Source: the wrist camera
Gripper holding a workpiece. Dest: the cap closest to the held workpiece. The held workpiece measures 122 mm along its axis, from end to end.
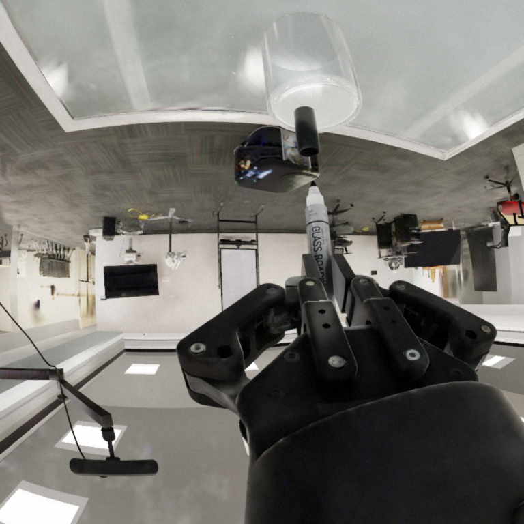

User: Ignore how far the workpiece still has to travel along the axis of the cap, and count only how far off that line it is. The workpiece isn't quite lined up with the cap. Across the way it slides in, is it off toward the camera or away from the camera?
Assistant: away
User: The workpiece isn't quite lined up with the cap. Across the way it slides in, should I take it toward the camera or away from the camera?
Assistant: toward
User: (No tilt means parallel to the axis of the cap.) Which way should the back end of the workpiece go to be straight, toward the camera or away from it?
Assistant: Away from the camera, by 13°.
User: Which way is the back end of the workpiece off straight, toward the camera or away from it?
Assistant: Toward the camera, by 13°.
